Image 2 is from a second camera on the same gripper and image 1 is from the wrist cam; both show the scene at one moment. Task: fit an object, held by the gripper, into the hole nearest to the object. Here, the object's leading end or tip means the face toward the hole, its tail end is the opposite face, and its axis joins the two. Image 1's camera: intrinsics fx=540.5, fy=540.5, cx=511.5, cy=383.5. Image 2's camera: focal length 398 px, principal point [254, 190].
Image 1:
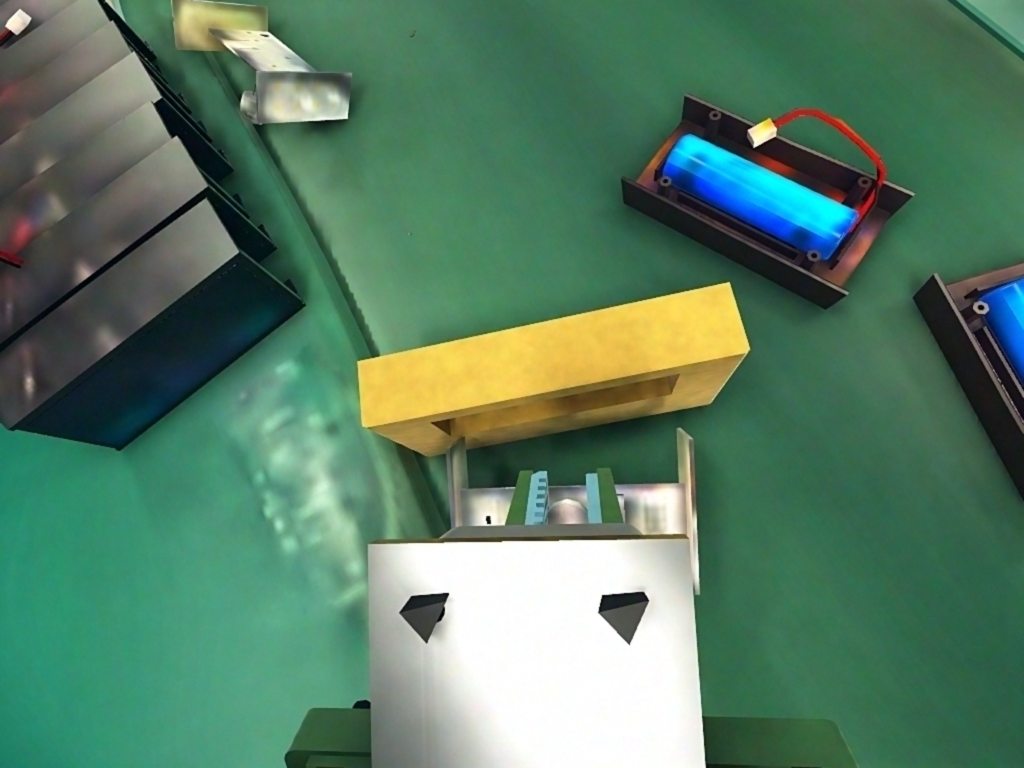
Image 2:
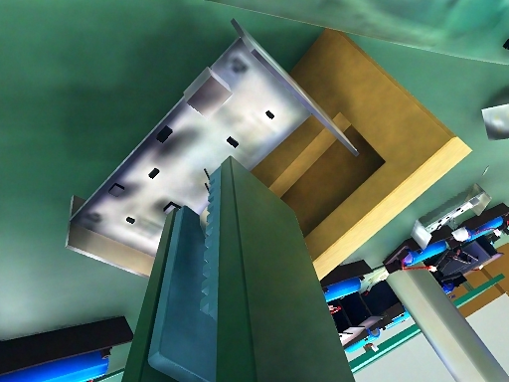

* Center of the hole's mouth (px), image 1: [555, 408]
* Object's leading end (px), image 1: [566, 437]
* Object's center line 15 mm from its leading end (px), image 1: [569, 487]
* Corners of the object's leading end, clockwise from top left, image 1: [445, 448], [461, 436], [680, 427], [693, 439]
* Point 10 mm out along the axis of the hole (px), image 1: [561, 440]
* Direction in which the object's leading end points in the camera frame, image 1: [-0.06, -1.00, -0.06]
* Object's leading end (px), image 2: [259, 208]
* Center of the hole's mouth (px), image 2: [283, 214]
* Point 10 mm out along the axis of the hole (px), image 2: [265, 212]
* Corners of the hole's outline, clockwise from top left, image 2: [339, 111], [385, 161], [234, 303], [208, 253]
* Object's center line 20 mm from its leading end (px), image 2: [214, 179]
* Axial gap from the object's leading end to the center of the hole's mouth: 0.0088 m
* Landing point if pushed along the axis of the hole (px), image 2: [275, 210]
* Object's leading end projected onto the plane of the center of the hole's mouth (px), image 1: [561, 409]

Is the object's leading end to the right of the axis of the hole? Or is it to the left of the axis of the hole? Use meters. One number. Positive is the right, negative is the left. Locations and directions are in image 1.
0.0017

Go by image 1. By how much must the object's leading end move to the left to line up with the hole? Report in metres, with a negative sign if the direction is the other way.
0.0017

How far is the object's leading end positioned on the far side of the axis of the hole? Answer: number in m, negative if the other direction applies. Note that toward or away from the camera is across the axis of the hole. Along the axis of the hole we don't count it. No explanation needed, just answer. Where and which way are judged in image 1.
0.0032

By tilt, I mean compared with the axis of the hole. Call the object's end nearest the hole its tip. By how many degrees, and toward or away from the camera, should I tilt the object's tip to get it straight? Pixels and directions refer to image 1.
21 degrees, away from the camera.

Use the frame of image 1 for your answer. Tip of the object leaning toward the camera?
Yes

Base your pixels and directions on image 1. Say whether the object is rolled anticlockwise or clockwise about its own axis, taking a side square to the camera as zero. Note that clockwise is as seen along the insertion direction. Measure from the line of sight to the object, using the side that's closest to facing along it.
Anticlockwise

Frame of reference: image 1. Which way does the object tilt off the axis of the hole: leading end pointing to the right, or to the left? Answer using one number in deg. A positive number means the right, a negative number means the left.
7

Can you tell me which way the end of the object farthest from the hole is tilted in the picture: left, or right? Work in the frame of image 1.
Left
